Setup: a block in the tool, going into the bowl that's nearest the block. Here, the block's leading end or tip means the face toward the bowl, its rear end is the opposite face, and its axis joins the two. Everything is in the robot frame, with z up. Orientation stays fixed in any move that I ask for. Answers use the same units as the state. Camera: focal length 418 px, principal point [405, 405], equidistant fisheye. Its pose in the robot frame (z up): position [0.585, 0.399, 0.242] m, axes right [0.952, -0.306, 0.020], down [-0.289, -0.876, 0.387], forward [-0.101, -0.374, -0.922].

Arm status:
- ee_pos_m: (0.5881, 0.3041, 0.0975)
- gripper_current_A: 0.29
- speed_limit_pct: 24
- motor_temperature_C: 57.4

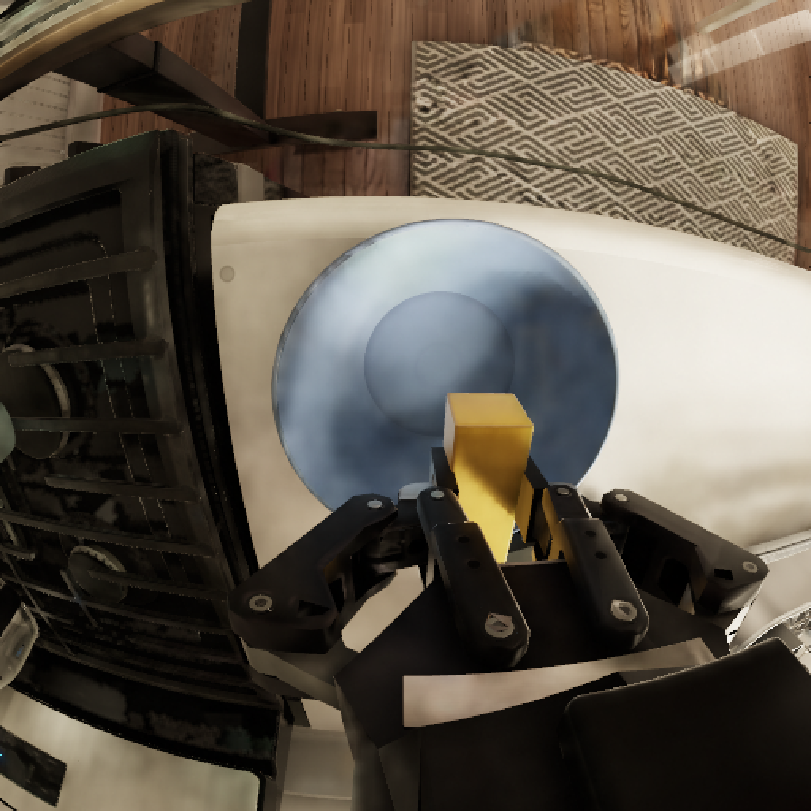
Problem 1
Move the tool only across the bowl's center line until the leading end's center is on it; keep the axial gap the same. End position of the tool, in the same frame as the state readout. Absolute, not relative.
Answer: (0.5898, 0.3266, 0.0975)

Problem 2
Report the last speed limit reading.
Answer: 24%
